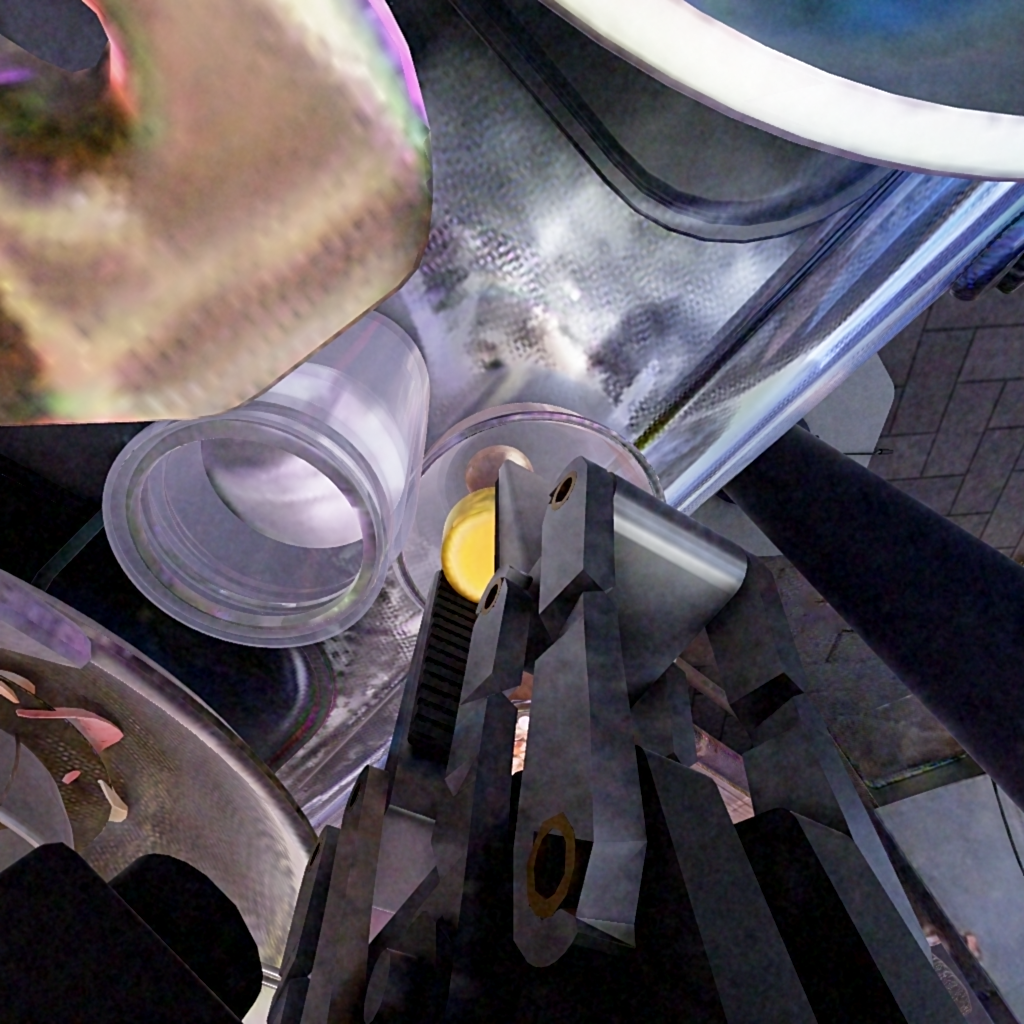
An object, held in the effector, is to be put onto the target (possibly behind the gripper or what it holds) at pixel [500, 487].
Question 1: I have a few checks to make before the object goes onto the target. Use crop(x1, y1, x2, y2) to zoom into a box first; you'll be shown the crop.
crop(390, 400, 600, 610)
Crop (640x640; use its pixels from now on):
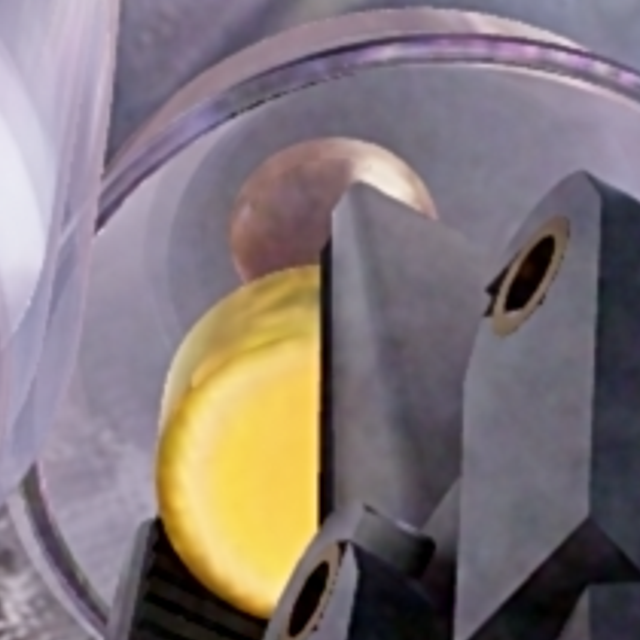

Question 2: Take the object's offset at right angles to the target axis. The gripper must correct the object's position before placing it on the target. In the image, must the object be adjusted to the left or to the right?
To the right

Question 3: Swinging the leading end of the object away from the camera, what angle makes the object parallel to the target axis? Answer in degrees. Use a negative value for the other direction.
-3

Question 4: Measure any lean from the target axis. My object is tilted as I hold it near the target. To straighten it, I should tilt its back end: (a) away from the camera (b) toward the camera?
a
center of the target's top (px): [336, 265]
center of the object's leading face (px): [323, 412]
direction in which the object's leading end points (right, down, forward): [-0.08, -0.44, 0.90]
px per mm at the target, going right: 8.6
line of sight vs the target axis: 27°
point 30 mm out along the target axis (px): [351, 400]
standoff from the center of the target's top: 32 mm
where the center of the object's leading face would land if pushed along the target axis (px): [312, 267]
